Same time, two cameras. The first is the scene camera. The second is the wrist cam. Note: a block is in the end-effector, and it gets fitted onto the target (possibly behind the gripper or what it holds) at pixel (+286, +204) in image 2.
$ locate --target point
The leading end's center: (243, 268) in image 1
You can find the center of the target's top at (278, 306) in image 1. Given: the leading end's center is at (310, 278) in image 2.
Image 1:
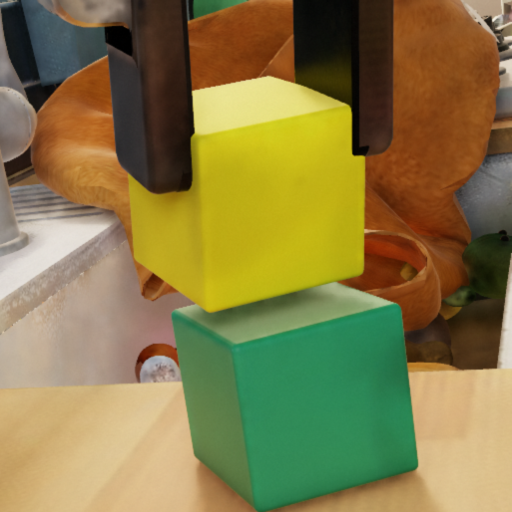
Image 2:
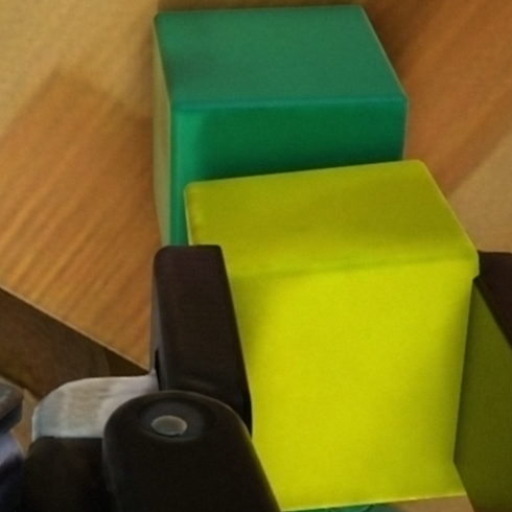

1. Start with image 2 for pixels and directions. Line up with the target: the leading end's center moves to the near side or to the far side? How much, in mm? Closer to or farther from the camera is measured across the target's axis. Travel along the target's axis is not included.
7.5 mm to the near side
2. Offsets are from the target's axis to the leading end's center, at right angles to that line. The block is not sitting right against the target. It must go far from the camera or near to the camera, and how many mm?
Near to the camera, by 7.5 mm.
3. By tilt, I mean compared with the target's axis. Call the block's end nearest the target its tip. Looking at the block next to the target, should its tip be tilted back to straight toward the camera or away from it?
Its tip should be tilted back toward the camera.
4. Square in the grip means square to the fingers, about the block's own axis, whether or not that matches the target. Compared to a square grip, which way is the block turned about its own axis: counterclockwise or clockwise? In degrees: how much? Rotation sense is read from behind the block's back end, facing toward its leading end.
8° counterclockwise
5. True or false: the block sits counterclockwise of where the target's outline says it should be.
True.
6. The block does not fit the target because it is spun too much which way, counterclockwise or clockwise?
counterclockwise
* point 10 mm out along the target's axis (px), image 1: (270, 249)
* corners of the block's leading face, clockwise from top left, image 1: (132, 261), (274, 228), (366, 276), (207, 316)
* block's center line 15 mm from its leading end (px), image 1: (241, 186)
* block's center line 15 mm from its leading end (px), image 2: (327, 331)
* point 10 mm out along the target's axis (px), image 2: (299, 247)
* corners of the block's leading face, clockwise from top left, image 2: (182, 180), (423, 155), (433, 371), (203, 393)
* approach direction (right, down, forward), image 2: [-0.04, -0.47, 0.88]
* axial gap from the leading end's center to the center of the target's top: 6.1 mm
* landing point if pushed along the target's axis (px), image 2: (302, 251)
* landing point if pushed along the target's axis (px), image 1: (248, 301)
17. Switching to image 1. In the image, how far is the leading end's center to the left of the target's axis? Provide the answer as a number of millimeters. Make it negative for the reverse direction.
4.8
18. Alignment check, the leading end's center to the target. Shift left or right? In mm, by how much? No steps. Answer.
4.8 mm right
